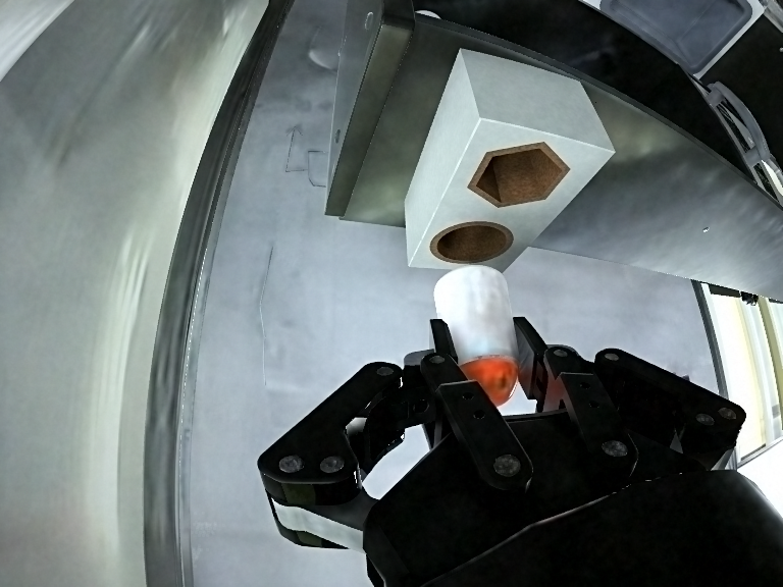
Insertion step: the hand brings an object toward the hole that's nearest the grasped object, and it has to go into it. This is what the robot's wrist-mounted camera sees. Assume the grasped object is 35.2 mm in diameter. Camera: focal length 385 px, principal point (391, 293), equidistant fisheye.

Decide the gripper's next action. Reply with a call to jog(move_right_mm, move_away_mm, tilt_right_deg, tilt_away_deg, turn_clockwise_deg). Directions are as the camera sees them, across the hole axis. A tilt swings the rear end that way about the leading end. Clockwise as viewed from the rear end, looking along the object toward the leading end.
jog(3.6, 4.0, -3, 15, 0)
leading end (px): (469, 287)
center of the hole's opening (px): (471, 244)
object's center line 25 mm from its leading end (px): (477, 331)
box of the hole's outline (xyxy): [436, 225, 506, 260]
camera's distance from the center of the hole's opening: 20.0 cm
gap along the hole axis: 25 mm
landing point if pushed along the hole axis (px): (464, 241)
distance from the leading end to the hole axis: 5 mm
